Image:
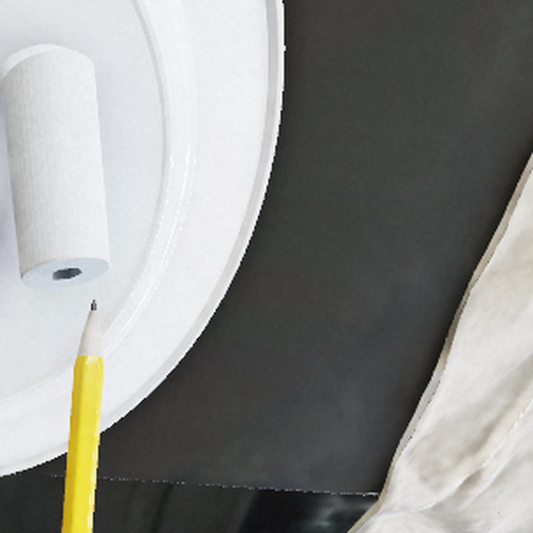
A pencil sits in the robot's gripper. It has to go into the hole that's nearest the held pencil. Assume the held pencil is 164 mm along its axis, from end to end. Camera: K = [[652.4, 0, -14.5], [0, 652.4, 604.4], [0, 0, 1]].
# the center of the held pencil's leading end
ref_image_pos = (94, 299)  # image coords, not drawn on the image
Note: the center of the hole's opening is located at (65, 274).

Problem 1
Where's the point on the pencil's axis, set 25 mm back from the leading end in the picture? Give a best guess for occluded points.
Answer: (85, 407)
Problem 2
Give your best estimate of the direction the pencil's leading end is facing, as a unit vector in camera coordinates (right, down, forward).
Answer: [0.05, -0.98, -0.17]
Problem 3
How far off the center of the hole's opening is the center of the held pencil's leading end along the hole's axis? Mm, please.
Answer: 7.2 mm
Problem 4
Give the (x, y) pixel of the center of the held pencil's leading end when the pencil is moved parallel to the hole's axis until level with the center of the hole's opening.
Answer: (91, 267)
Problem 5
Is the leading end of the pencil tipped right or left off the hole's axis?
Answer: Right
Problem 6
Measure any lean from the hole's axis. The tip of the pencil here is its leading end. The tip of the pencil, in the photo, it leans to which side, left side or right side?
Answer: right
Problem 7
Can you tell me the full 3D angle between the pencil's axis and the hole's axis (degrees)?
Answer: 10°
